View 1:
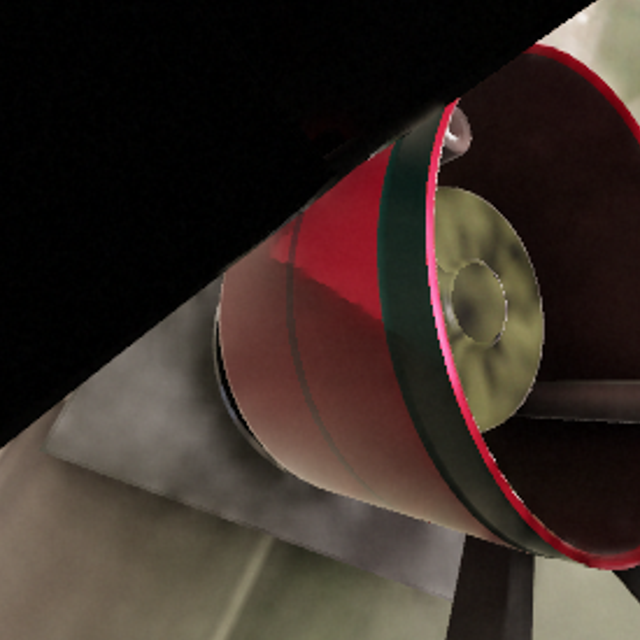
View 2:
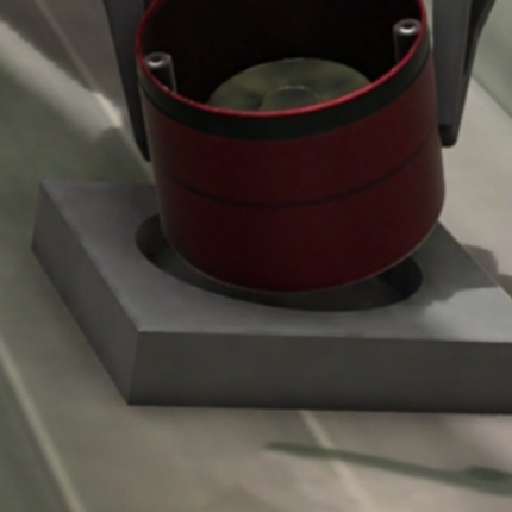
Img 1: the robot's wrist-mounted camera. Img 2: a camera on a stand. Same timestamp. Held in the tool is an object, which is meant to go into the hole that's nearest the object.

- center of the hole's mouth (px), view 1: [364, 336]
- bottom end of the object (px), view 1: [372, 319]
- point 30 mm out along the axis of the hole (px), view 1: [404, 338]
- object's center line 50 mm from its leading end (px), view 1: [605, 281]
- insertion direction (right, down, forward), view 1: [-0.26, 0.14, 0.95]
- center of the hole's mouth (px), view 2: [278, 255]
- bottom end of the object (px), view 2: [302, 205]
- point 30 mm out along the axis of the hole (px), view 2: [297, 135]
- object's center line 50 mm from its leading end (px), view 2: [279, 29]
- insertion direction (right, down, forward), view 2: [-0.12, 0.94, 0.33]
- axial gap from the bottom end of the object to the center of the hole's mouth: 13.8 mm
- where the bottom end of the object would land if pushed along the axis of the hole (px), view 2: [293, 260]
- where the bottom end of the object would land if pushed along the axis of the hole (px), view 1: [358, 321]
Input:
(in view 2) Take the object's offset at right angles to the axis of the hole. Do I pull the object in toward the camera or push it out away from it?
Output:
Push it out away from the camera, 1.4 mm.
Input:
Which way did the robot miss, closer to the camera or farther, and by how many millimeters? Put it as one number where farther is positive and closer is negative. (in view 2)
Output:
-1.4 mm
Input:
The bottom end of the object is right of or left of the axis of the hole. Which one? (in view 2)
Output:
right
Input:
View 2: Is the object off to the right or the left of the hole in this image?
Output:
The right
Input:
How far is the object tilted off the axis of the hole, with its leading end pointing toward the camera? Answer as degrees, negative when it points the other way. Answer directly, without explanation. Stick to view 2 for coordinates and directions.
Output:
-20
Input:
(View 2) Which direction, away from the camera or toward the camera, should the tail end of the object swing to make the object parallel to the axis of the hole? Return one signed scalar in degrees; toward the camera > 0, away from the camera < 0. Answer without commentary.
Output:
-20
